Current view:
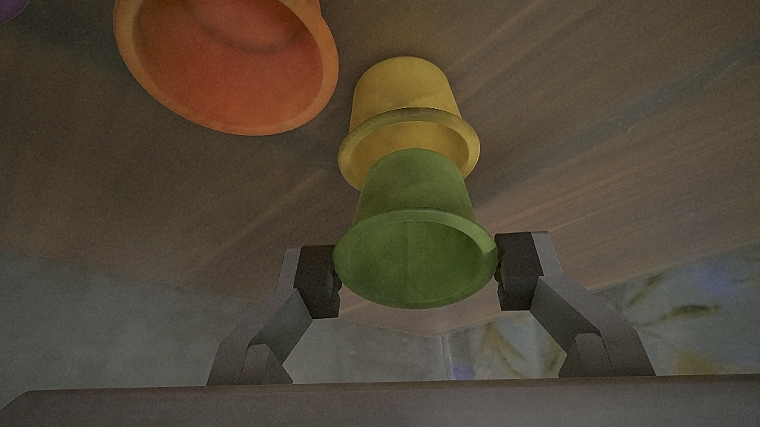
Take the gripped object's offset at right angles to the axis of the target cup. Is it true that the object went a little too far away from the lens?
No

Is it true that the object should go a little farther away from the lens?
Yes

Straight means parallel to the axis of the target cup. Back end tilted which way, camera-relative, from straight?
Toward the camera.

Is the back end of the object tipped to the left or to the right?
left

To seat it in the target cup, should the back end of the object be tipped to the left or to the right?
right
